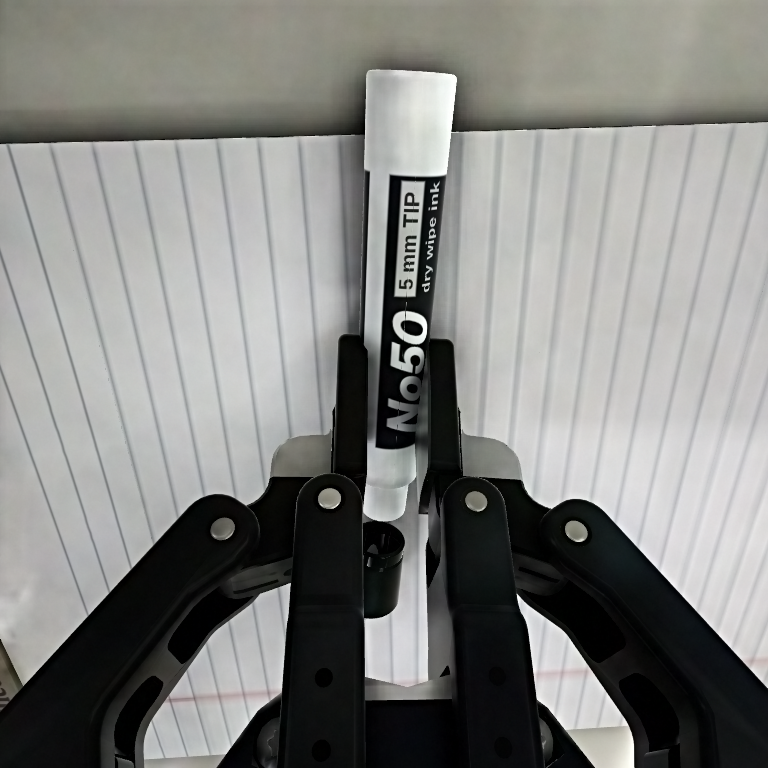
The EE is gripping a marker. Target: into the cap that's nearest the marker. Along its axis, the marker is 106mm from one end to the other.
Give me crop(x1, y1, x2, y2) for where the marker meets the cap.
crop(230, 340, 500, 610)
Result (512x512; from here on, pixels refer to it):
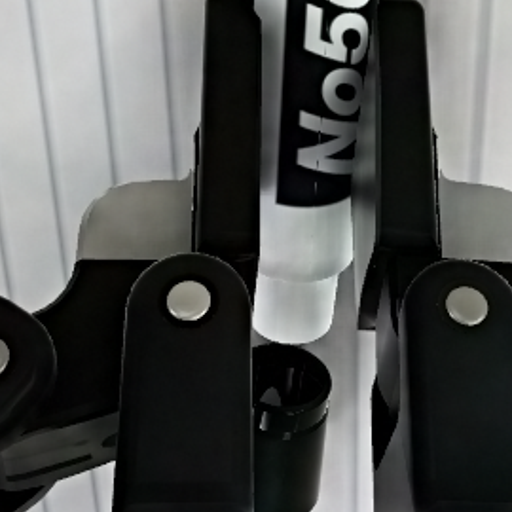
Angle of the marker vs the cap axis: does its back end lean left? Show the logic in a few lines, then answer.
Leading end at (290, 316)
30 mm back along its center line: (302, 138)
If it were straight, that would be at (319, 139)
The difference has a component of 17.1 px left
At about 7.48 px/mm, that's 17.1 / 7.48 = 2.3 mm
Its back end leans asin(2.3 / 30) = 4° that way, so its leading end points right
Answer: yes
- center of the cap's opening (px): (281, 375)
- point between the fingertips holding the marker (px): (305, 42)
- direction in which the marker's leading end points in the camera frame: [-0.05, 0.89, 0.45]
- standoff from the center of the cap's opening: 10.9 mm
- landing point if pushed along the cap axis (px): (281, 374)
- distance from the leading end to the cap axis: 0.4 mm
